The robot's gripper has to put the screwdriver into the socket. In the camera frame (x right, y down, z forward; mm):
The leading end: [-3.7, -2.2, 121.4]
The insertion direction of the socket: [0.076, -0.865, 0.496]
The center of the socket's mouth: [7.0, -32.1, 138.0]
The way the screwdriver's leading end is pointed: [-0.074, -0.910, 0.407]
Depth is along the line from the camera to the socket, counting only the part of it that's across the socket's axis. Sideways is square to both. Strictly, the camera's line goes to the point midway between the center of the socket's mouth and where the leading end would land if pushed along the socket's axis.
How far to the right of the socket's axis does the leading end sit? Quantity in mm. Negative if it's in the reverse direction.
-8.0
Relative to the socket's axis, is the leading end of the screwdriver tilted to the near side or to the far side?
Near side
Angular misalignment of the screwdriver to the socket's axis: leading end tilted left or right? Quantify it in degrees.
9° left
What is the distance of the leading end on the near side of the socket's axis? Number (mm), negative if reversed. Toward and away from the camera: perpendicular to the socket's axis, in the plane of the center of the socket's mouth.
-0.8
